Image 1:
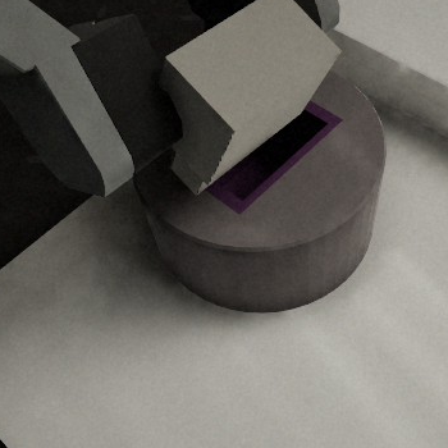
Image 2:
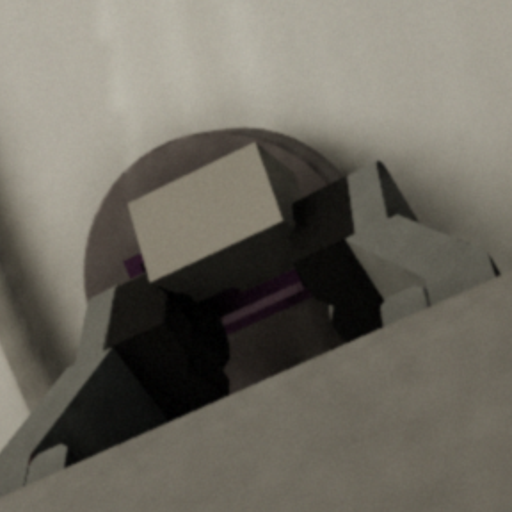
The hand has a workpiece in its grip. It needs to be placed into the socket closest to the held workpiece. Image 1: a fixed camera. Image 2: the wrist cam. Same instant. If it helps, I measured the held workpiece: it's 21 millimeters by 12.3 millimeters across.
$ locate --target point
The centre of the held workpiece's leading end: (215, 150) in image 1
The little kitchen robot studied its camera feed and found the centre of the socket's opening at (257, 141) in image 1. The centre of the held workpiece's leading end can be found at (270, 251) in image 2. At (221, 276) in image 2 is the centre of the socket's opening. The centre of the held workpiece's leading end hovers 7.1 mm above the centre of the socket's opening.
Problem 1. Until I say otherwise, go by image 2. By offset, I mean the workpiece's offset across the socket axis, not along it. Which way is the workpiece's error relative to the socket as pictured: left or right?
Right
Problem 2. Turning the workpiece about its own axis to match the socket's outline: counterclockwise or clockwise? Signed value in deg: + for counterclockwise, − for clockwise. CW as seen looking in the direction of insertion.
1
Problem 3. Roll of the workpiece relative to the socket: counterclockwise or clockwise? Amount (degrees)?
1° clockwise
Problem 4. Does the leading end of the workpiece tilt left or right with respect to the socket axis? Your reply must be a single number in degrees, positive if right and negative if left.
14
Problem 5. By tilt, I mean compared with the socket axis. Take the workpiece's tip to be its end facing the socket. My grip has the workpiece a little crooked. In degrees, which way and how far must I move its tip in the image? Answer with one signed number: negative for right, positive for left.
14°
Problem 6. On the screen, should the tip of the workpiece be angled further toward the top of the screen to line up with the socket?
Yes
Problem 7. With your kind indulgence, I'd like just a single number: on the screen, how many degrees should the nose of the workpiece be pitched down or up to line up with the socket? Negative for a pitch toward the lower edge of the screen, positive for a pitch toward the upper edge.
+19°
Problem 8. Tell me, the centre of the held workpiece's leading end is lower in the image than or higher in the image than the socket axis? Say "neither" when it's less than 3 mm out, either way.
higher
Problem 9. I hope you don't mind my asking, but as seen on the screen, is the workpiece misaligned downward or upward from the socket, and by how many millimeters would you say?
Upward, 5 mm
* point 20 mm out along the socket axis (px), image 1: (248, 52)
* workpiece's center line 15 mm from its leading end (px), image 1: (237, 100)
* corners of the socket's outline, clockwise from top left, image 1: (183, 159), (269, 88), (328, 123), (242, 200)
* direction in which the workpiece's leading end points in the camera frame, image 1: [-0.31, 0.30, 0.90]
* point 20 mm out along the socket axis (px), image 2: (196, 296)
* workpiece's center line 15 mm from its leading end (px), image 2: (233, 229)
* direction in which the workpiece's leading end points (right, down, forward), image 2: [0.41, 0.37, 0.83]
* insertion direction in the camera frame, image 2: [0.20, 0.06, 0.98]
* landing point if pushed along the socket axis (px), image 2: (276, 246)
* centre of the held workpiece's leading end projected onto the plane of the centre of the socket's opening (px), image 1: (220, 177)
